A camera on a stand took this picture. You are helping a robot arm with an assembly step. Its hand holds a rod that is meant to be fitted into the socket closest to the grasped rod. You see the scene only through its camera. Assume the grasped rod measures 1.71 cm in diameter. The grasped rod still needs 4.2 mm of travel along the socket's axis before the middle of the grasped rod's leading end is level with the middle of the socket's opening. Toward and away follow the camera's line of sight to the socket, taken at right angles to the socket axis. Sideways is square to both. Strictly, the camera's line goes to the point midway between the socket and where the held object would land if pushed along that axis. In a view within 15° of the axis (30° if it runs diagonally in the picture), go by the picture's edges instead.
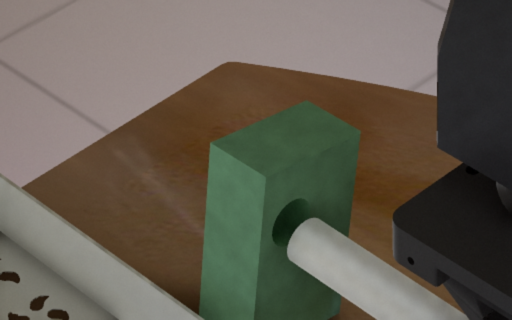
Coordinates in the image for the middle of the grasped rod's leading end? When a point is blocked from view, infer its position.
[305, 240]
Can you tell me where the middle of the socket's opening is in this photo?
[291, 222]
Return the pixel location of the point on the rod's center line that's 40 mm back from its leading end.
[391, 297]
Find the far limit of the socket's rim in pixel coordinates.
[303, 230]
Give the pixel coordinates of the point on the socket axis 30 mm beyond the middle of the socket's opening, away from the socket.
[355, 263]
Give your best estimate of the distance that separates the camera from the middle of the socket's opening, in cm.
61.9 cm
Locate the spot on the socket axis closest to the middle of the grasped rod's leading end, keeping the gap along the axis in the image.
[300, 228]
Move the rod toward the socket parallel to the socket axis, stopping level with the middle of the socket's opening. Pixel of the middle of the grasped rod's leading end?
[296, 234]
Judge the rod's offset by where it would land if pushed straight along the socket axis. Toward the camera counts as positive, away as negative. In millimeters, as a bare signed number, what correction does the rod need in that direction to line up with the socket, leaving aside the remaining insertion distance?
6.5
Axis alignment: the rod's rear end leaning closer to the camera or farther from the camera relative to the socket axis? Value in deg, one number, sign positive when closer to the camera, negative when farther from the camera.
0
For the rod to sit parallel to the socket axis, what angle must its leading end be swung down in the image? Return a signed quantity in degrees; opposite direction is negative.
1
